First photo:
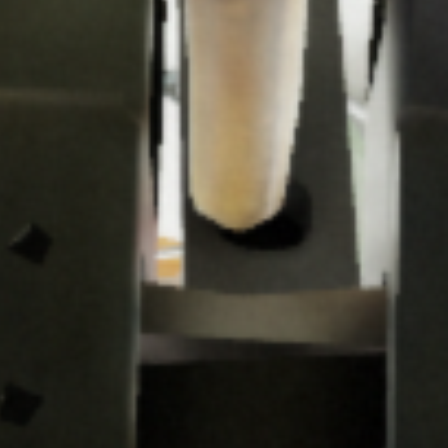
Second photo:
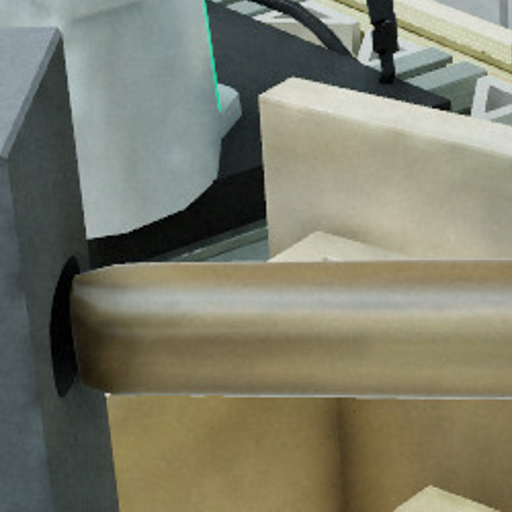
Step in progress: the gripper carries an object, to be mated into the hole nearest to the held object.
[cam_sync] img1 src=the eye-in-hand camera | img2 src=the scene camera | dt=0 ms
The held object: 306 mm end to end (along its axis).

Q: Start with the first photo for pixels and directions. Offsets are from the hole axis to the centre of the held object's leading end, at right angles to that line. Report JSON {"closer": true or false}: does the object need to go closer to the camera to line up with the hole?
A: {"closer": true}
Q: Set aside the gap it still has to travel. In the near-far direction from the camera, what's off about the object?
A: It's too far from the camera.
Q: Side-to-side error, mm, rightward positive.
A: -4.7 mm
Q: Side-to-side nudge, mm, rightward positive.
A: 4.7 mm
